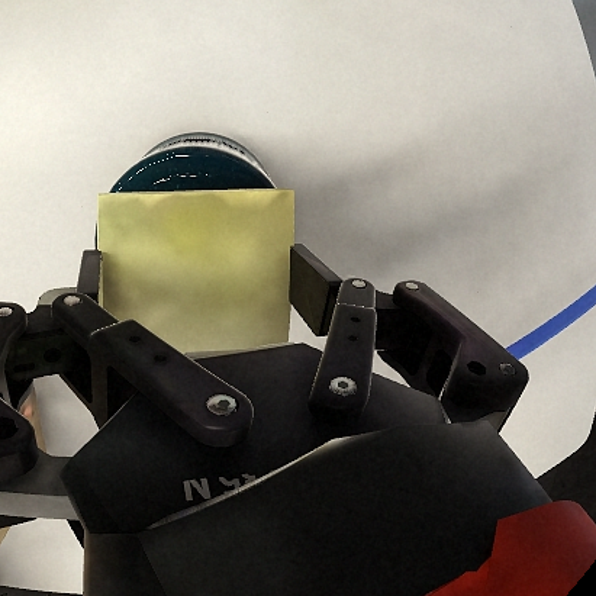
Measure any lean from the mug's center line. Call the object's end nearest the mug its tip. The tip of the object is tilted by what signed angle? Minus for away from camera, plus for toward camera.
-12°

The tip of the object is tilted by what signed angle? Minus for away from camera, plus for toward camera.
-12°

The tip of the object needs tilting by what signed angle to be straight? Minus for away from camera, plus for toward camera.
+12°

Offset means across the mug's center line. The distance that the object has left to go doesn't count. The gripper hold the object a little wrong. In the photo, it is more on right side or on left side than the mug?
Right side

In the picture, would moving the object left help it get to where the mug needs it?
Yes

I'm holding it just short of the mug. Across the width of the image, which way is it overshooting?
To the right.

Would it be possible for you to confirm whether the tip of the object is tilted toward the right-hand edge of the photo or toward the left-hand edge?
It is tilted toward the left-hand edge.

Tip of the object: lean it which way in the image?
Right

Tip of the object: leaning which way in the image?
Left

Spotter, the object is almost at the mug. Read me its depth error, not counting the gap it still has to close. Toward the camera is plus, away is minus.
-5.9 mm

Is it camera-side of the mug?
No.

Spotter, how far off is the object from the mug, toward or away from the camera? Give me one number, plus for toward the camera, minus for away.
-5.9 mm
